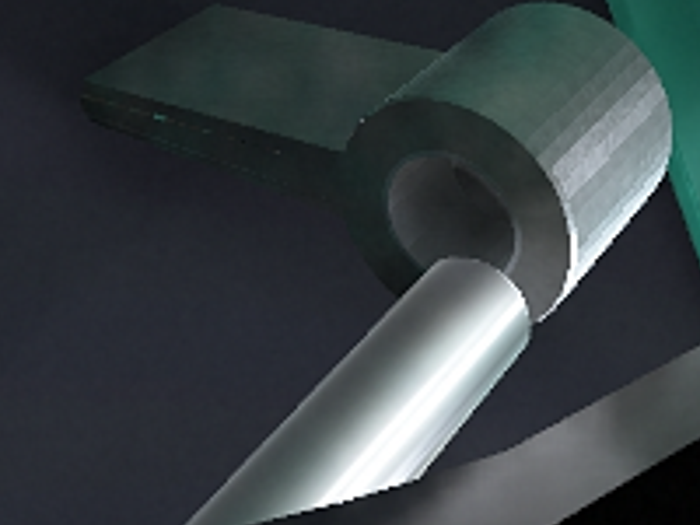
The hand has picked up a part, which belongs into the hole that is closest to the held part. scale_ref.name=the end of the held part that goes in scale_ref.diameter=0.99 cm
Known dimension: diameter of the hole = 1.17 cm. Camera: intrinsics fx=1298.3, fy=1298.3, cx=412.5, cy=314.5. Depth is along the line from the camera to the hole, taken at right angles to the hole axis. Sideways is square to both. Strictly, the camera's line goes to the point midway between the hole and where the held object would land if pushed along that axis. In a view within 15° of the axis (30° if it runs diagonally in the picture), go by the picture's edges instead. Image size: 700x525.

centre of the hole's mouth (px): (450, 222)
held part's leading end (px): (482, 301)
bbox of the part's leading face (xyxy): [430, 250, 535, 351]
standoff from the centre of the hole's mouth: 1.3 mm
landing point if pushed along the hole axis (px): (489, 294)
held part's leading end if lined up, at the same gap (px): (442, 229)
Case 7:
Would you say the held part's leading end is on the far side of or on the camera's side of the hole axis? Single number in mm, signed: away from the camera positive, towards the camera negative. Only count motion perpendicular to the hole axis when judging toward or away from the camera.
2.7
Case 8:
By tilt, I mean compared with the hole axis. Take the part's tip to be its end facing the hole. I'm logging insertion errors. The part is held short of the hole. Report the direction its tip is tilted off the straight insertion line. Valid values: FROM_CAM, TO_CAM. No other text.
TO_CAM
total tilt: 5 degrees
